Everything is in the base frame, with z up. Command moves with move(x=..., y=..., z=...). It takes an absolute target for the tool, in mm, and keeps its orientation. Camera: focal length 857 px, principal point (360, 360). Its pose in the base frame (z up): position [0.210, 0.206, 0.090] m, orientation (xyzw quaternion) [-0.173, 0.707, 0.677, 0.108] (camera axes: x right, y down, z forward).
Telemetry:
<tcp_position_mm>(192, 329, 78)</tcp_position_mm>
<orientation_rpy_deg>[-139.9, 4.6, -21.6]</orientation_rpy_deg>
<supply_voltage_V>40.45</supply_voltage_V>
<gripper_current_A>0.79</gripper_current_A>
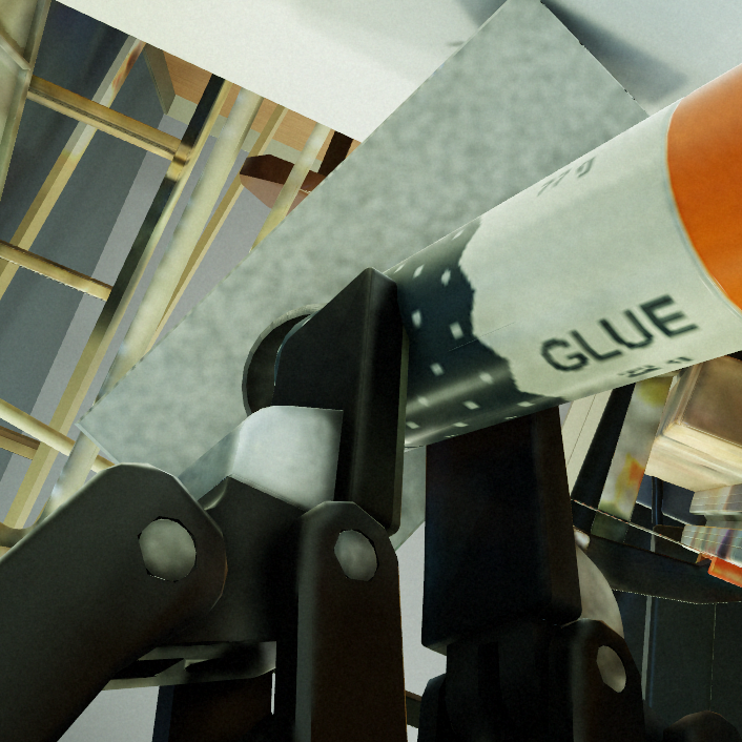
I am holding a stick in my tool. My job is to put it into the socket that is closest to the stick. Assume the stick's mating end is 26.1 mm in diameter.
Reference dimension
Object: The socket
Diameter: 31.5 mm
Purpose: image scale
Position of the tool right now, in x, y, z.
(192, 329, 78)

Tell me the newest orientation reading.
[-139.9, 4.6, -21.6]
